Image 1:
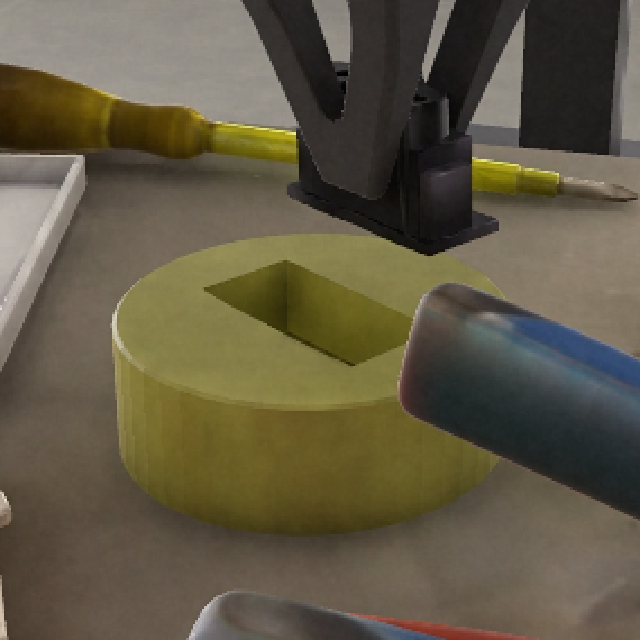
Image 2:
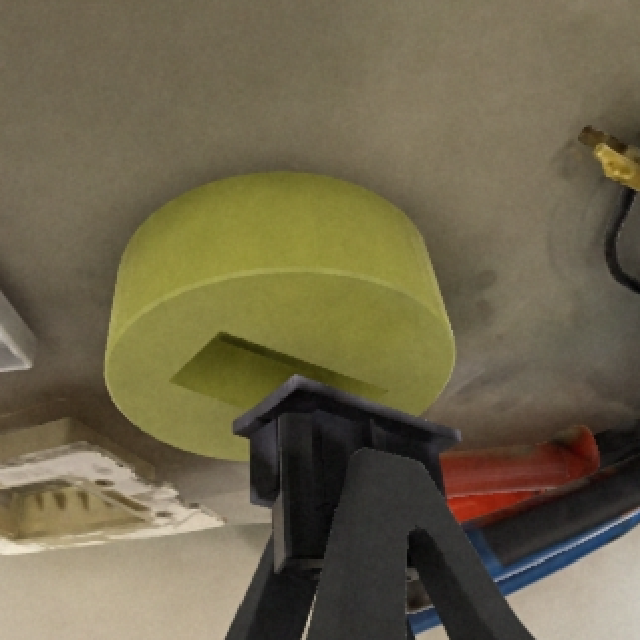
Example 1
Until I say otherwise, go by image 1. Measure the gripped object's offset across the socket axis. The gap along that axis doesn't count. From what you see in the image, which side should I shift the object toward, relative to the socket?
The left
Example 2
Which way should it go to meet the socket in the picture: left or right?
Left
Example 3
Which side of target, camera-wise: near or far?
Far.
